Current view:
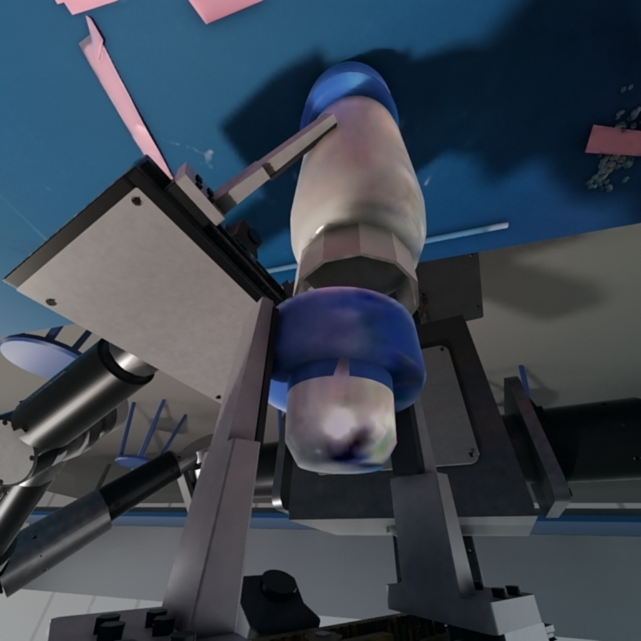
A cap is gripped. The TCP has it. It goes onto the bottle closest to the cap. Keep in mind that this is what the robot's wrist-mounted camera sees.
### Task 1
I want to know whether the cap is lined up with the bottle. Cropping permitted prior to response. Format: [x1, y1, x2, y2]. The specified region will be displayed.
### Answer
[110, 120, 500, 510]
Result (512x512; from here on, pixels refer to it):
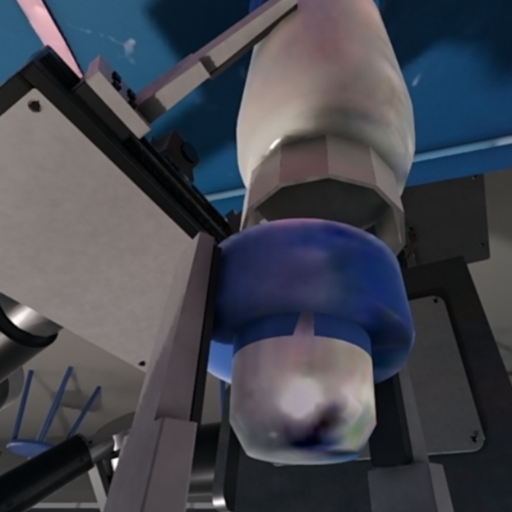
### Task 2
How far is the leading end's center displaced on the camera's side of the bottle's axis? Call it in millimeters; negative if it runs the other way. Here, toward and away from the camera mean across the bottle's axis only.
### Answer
-3.7
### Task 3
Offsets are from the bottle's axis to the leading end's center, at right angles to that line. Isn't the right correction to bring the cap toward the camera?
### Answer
Yes
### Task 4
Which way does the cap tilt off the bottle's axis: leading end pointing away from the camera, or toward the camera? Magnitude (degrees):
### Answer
Toward, 4 deg
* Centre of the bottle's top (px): [321, 242]
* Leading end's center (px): [300, 285]
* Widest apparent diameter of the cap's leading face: 197 px
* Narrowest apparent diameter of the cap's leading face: 111 px
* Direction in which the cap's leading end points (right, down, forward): [0.03, -0.80, 0.60]
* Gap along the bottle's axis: 14.6 mm
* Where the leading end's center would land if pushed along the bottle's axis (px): [300, 250]
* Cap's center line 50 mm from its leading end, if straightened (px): [299, 460]
